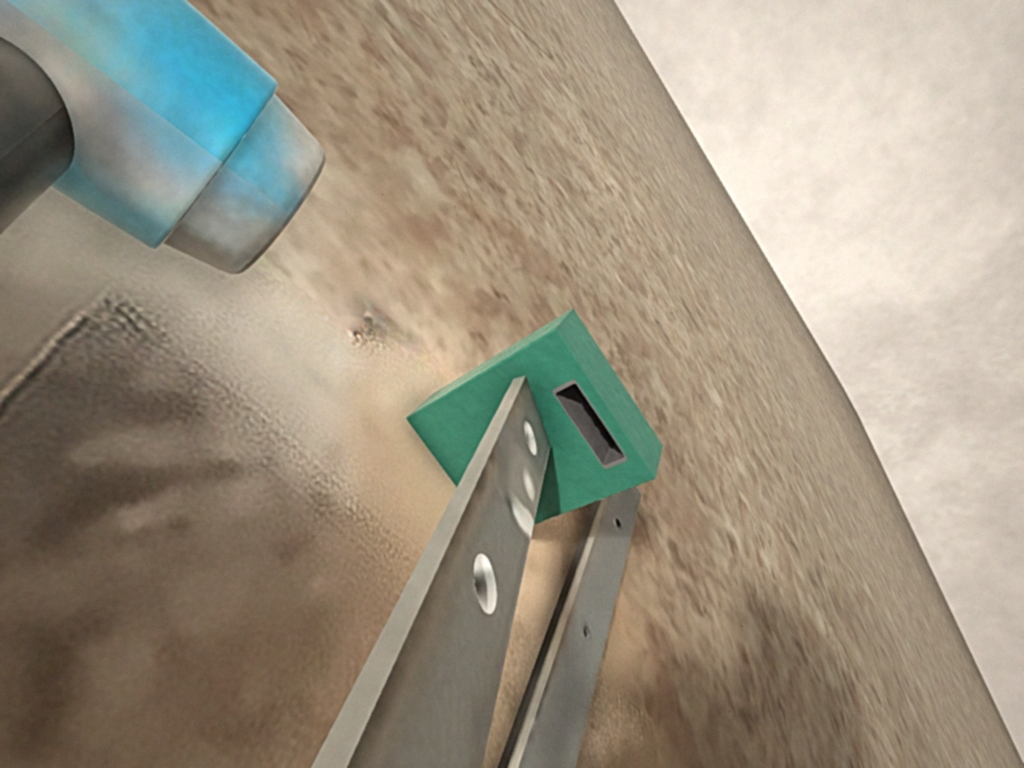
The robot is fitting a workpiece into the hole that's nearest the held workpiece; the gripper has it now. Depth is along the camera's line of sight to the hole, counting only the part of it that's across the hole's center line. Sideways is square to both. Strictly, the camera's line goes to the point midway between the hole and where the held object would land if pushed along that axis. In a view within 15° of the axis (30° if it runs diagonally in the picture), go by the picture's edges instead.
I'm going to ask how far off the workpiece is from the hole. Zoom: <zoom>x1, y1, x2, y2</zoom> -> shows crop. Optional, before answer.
<zoom>340, 300, 720, 680</zoom>
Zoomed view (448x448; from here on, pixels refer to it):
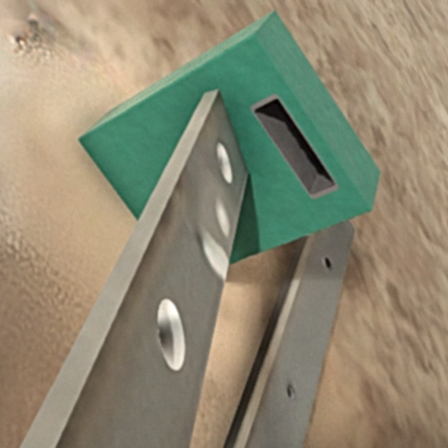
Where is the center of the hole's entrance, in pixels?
[294, 147]
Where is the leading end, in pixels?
[226, 133]
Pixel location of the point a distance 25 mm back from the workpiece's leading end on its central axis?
[213, 172]
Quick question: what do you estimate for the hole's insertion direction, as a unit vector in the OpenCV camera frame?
[0.34, -0.40, 0.85]
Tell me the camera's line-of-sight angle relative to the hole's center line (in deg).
31
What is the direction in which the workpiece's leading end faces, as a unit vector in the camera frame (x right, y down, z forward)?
[0.15, -0.29, 0.94]
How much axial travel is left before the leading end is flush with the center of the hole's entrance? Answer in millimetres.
2.6 mm
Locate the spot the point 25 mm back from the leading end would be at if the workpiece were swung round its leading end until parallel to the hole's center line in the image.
[191, 183]
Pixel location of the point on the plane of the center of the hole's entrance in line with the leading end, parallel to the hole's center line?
[229, 128]
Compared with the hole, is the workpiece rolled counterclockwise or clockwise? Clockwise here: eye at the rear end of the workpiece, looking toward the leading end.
clockwise
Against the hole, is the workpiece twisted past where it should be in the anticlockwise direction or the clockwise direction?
clockwise
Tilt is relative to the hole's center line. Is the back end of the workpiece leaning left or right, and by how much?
Right, 7°
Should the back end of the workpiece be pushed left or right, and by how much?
Left, 7°
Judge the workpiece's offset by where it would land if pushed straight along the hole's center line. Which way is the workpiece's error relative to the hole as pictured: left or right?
Left
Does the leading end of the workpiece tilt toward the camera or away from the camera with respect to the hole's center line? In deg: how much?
12° away
